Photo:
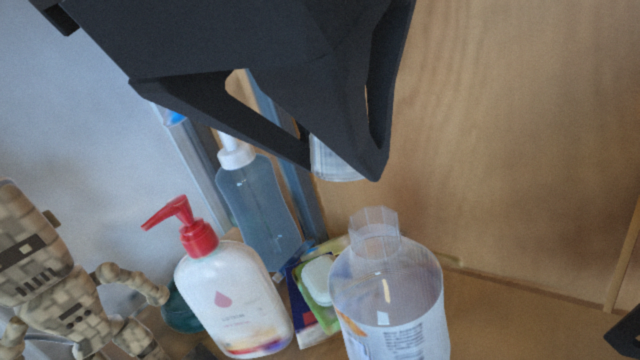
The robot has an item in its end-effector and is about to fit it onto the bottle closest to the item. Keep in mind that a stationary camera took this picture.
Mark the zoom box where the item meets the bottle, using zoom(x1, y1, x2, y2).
zoom(290, 140, 440, 290)
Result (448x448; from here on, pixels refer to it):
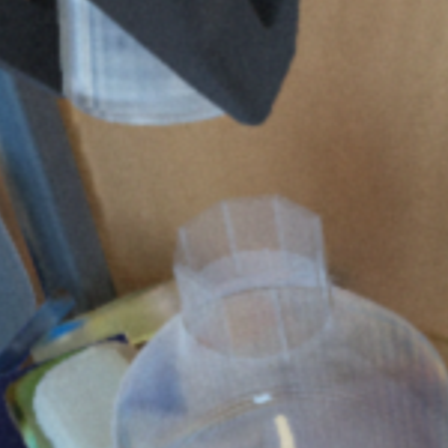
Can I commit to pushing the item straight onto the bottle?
Not yet. Tilt the item's top 10° left and 13° closer to the camera, pivoting on its bottom. Move the item 7.7 mm right and 7.0 mm closer to the camera. Then push it straight on.
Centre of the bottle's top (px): (247, 241)
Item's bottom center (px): (163, 97)
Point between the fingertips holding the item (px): (172, 78)
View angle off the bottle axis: 50°
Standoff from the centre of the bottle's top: 24.0 mm
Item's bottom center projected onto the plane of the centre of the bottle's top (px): (192, 223)
